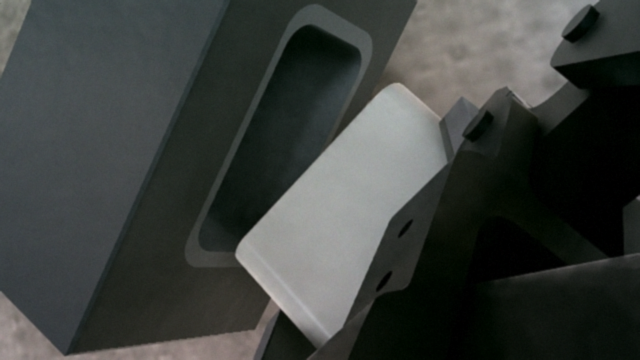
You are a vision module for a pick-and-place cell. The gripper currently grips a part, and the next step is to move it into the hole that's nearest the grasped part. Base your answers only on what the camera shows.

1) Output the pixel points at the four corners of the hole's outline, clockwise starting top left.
(299, 16), (368, 53), (271, 252), (189, 251)

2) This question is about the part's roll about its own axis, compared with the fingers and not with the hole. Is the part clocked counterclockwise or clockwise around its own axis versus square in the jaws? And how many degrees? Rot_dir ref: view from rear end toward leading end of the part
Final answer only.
Clockwise, 12 deg

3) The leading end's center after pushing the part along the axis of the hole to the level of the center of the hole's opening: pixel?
(301, 161)

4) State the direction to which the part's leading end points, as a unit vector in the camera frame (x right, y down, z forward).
[-0.66, -0.67, 0.34]

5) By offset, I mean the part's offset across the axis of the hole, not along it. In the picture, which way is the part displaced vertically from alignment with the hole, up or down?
Down

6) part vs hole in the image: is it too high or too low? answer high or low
low

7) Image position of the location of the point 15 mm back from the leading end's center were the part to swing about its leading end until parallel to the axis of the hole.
(382, 210)

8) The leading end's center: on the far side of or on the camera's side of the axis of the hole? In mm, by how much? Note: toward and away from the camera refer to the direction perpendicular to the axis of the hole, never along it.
Far side, 9 mm

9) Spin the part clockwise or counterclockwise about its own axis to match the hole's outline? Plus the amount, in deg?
Counterclockwise, 11 deg

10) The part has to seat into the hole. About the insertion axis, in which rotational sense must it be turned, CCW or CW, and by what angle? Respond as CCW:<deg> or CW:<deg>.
CCW:11

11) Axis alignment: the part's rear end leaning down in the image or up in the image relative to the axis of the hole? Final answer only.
Down

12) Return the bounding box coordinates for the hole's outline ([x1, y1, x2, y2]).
[189, 16, 368, 252]

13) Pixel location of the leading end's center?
(328, 177)

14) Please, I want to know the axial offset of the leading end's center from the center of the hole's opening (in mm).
8 mm

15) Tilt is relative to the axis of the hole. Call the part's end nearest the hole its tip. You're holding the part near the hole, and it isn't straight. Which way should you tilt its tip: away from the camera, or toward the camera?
away

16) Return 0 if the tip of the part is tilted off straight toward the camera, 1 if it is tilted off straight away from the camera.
0

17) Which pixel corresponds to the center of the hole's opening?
(283, 147)
